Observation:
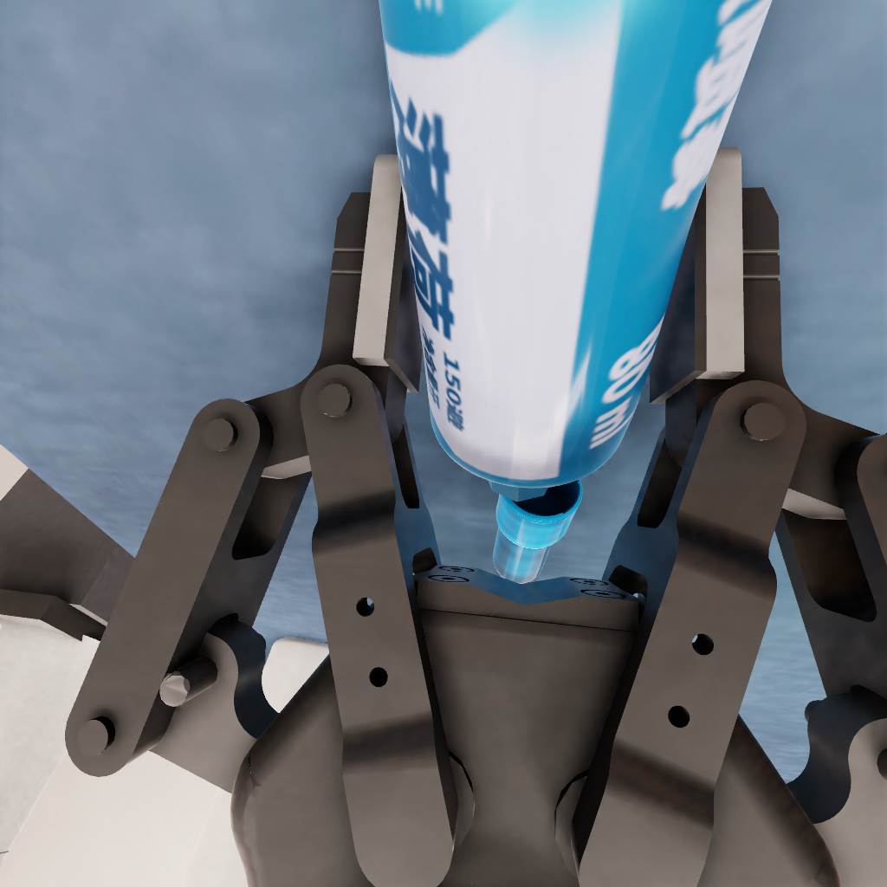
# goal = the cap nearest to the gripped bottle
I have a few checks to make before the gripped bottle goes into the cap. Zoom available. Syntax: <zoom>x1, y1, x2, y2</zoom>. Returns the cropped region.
<zoom>350, 290, 650, 590</zoom>
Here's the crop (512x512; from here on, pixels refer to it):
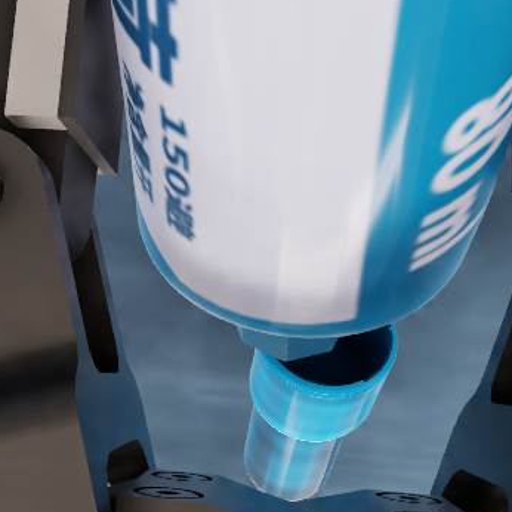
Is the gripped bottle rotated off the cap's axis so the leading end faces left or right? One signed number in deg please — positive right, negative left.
5
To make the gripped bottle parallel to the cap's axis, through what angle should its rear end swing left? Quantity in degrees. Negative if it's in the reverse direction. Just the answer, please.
-5
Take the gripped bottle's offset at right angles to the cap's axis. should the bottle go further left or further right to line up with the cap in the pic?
further right
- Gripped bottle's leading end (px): (289, 311)
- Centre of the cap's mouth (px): (327, 331)
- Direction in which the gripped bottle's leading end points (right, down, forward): [0.06, 0.64, 0.76]
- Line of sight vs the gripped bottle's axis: 37°
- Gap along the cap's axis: 0.0048 m
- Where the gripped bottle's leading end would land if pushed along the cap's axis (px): (285, 329)
